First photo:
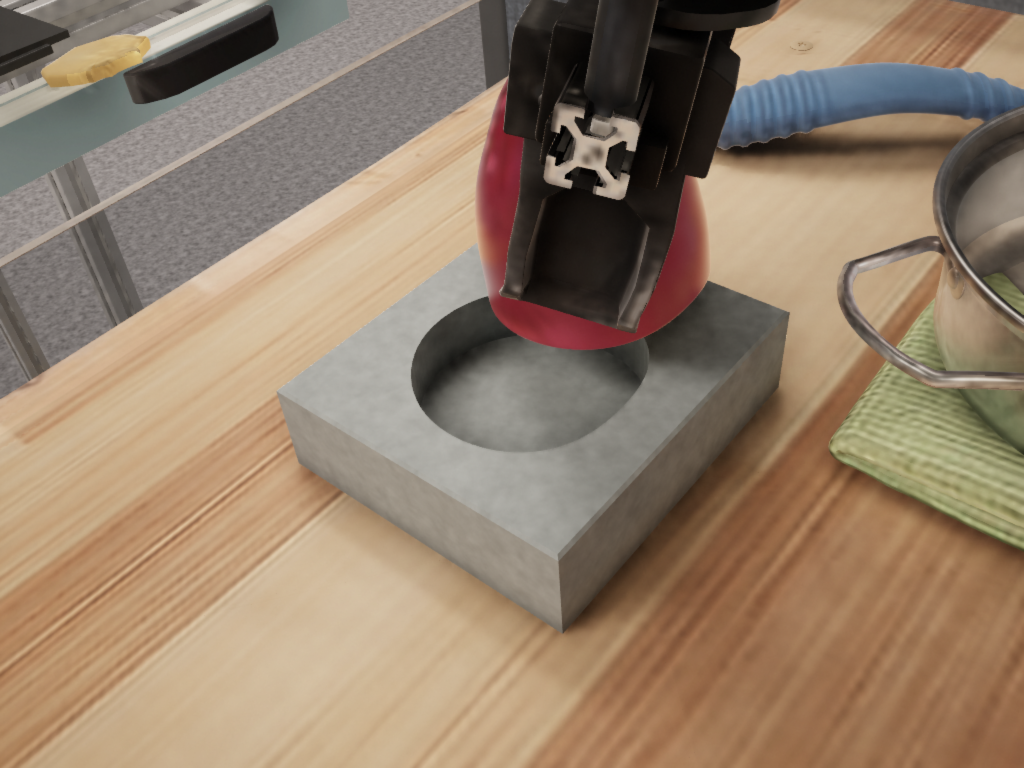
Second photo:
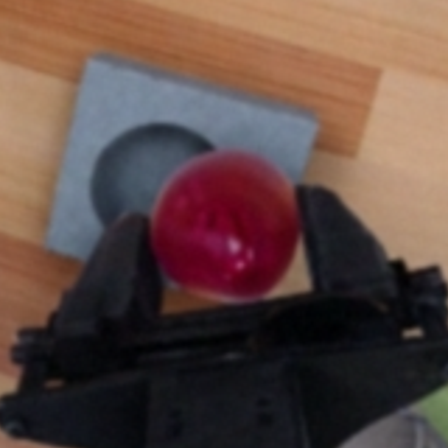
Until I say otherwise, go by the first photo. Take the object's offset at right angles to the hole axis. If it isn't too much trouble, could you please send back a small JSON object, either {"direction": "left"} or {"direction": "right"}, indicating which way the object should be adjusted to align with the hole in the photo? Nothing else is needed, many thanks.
{"direction": "left"}
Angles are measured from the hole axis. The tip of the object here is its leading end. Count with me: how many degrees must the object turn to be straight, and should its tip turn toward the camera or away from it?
2.8 degrees, away from the camera.
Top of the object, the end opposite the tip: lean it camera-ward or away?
Camera-ward
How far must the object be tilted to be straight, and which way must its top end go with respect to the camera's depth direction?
2.8 degrees, top end toward the camera
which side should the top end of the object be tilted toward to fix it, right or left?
right
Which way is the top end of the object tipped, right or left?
It's tipped left.
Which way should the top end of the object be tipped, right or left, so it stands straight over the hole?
It should be tipped right.
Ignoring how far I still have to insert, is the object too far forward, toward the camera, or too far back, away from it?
It's too far back.
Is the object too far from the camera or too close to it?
Too far from the camera, by 16.4 mm.
